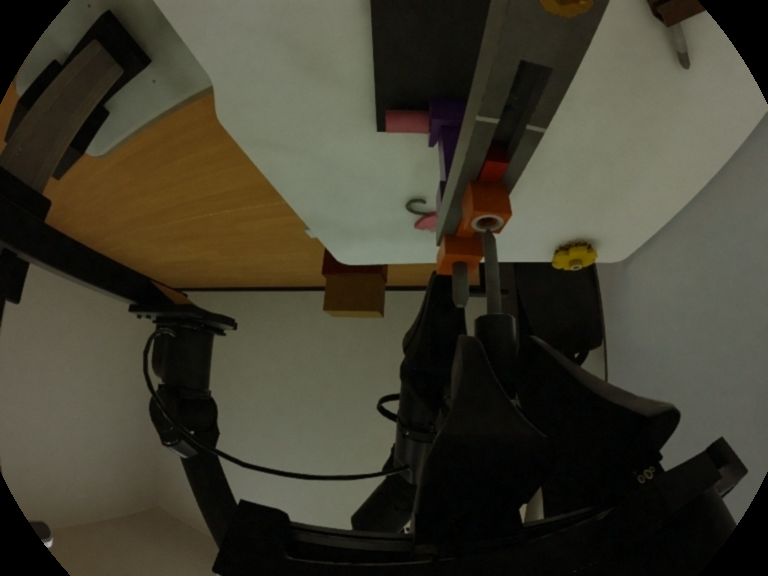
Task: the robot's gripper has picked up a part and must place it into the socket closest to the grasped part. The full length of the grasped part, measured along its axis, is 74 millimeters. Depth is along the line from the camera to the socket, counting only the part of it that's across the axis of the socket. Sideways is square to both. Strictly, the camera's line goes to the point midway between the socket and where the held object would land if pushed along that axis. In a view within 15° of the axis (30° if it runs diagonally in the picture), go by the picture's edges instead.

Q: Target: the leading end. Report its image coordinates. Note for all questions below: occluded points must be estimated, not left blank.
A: (488, 229)
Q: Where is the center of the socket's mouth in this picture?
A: (487, 223)
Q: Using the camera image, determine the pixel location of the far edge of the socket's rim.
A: (488, 228)
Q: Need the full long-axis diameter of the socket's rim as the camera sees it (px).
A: 22
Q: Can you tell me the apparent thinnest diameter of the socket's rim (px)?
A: 11
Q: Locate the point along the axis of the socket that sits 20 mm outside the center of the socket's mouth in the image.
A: (491, 264)
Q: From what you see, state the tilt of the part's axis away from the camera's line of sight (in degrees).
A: 62
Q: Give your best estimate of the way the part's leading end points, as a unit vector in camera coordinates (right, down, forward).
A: [0.05, -0.96, 0.29]
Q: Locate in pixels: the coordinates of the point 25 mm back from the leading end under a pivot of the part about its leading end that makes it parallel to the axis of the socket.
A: (492, 281)
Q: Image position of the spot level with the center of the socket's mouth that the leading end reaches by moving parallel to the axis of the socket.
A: (487, 225)
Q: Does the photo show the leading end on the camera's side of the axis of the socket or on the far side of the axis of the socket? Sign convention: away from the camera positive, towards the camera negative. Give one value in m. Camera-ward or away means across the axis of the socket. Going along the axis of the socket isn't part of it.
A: 0.002
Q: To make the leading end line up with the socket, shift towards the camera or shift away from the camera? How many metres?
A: 0.002 m towards
